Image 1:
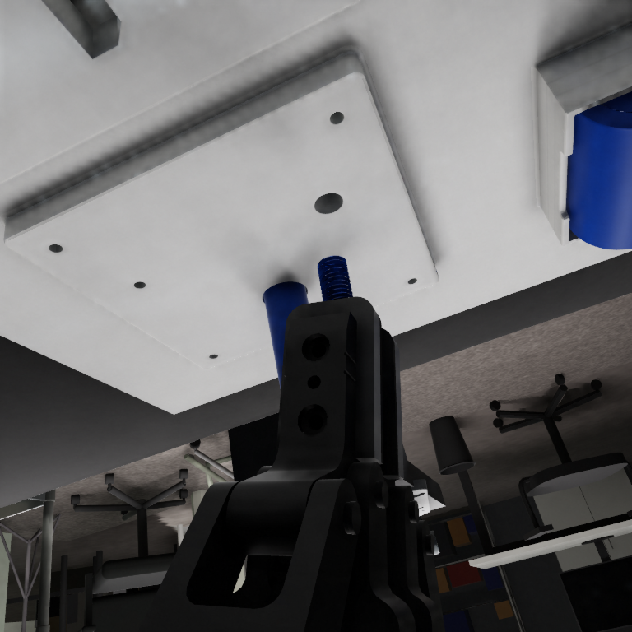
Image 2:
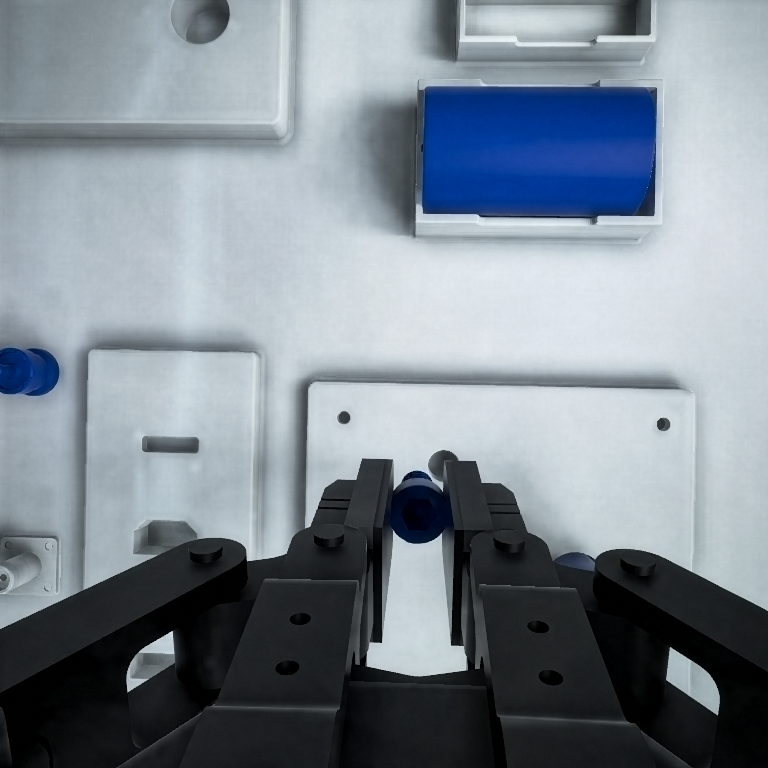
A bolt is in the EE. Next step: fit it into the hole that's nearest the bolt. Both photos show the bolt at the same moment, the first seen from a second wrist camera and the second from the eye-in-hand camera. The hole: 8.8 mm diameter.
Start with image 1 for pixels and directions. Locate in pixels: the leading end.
[331, 263]

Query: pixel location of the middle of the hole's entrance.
[328, 203]

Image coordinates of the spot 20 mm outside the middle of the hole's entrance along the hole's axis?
[343, 254]

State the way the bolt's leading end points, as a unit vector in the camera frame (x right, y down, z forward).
[-0.13, -0.87, 0.48]

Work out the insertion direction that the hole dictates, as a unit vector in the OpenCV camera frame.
[-0.20, -0.84, 0.50]

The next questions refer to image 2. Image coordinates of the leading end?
[416, 486]

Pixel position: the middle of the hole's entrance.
[443, 465]

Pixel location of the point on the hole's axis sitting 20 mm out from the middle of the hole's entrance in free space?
[446, 474]

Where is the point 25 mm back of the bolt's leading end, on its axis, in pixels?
[418, 511]

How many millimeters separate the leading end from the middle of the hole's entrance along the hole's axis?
26.6 mm

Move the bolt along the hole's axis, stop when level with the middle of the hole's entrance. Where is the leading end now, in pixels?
[416, 473]

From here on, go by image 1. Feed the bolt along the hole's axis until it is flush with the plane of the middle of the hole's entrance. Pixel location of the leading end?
[312, 192]

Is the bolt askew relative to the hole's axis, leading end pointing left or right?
right

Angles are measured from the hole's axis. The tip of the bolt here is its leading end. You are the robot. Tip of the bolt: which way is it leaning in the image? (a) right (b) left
a

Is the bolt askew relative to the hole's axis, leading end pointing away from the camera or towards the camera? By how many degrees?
towards, 1°

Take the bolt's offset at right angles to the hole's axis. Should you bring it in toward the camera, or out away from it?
Out away from it

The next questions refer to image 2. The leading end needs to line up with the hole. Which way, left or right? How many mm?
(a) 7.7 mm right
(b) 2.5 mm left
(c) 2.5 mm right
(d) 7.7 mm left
a
